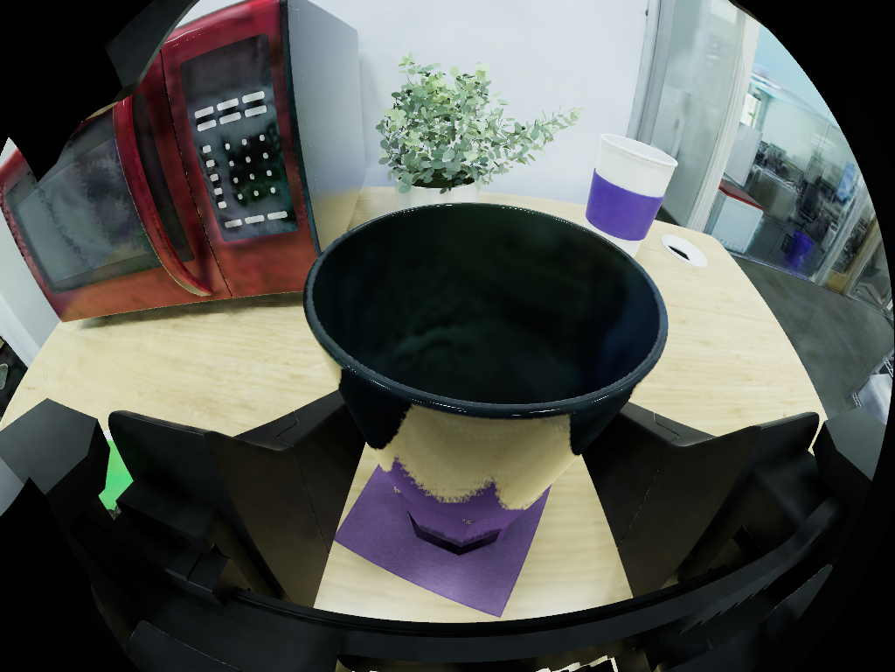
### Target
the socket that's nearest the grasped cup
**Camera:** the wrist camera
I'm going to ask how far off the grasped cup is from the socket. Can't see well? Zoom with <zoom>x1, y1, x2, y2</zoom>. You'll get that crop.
<zoom>210, 150, 710, 650</zoom>
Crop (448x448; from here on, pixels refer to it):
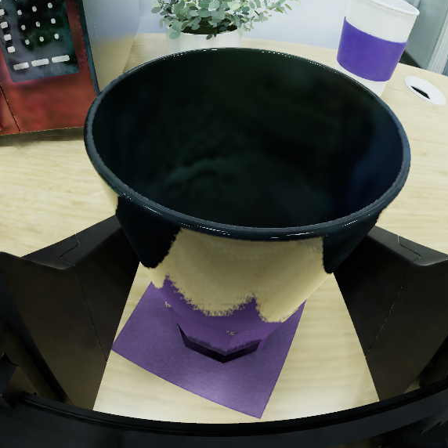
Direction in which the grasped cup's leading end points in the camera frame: [-0.02, 0.74, 0.67]
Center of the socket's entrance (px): [224, 312]
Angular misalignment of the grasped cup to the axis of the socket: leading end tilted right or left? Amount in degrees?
Right, 1°
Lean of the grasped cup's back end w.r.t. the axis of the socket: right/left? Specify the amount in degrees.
Left, 1°
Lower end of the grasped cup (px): [225, 311]
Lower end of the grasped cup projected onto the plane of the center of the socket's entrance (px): [225, 312]
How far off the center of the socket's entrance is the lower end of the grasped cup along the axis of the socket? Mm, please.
Can't tell exactly from nearly end-on: about 0 to 17 mm. A side view would help.
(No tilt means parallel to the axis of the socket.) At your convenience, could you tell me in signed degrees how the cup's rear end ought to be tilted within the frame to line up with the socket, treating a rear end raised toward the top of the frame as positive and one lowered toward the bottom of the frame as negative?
-6°
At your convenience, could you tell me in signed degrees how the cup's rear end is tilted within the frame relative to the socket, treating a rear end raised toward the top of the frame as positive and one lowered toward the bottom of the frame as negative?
+6°
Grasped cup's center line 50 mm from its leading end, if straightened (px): [233, 281]
